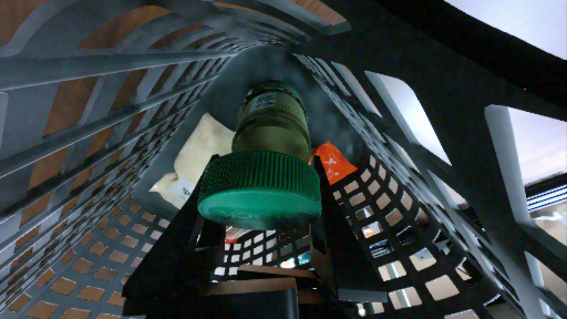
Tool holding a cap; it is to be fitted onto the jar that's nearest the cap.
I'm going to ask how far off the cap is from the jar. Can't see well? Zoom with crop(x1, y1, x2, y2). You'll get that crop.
crop(130, 50, 360, 280)
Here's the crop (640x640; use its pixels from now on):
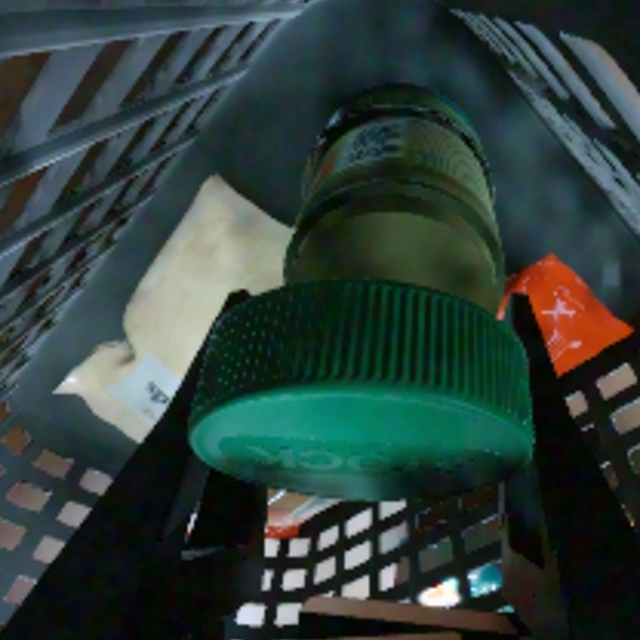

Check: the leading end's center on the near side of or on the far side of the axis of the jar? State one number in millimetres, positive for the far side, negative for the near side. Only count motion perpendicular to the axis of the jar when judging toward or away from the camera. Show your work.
Leading end at (371, 371), jar at (393, 308)
Gap along the axis ≈ 32.1 mm
Pushed straight on, it lands at (382, 286)
Its miss has a component of 21.1 px to the near side
Scale that way ≈ 2.88 px/mm
Offset = 21.1 / 2.88 = 7.3 mm
So: -7.3

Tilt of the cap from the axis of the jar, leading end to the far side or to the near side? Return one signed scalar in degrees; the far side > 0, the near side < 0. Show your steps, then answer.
If it were straight, the cap would be seen about 46° from end-on
It's seen about 63° from end-on
Its rear end leans 63 - 46 = 17° to the far side, so its leading end points to the near side
So: -17
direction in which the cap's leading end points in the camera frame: [0.01, -0.82, 0.57]
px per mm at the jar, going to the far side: 2.8
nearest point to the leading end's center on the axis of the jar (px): (385, 394)
